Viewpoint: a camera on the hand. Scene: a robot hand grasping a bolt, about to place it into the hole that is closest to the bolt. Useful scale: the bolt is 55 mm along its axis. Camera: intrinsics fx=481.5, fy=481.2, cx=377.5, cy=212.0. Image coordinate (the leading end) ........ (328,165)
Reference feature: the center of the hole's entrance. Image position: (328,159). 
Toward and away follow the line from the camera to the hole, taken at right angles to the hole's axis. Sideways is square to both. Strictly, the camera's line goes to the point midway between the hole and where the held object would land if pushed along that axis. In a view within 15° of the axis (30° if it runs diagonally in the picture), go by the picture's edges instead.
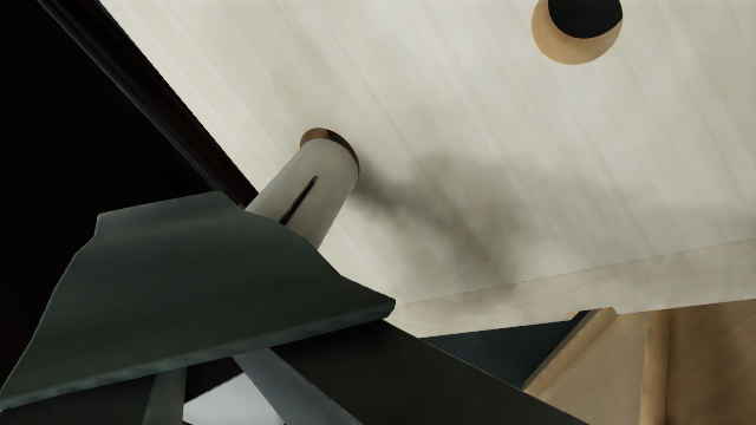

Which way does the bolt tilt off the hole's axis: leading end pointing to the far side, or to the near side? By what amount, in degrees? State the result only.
6° to the far side

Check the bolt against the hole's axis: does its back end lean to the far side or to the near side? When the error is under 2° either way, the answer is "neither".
Near side

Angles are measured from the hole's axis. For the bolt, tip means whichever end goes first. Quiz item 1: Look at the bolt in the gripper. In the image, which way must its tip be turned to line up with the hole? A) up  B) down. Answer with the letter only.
B

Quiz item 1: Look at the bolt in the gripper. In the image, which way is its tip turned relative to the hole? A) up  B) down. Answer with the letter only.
A

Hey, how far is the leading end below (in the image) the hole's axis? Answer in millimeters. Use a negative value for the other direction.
1

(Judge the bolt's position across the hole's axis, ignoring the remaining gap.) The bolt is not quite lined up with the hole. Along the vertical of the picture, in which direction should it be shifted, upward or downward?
Upward
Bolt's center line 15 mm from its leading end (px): (299,205)
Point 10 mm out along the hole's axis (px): (304,183)
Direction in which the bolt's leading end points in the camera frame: [0.32, -0.61, 0.72]
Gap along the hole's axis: 2 mm
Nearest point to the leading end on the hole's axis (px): (323,164)
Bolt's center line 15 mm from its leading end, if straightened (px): (290,203)
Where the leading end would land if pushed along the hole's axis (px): (334,160)
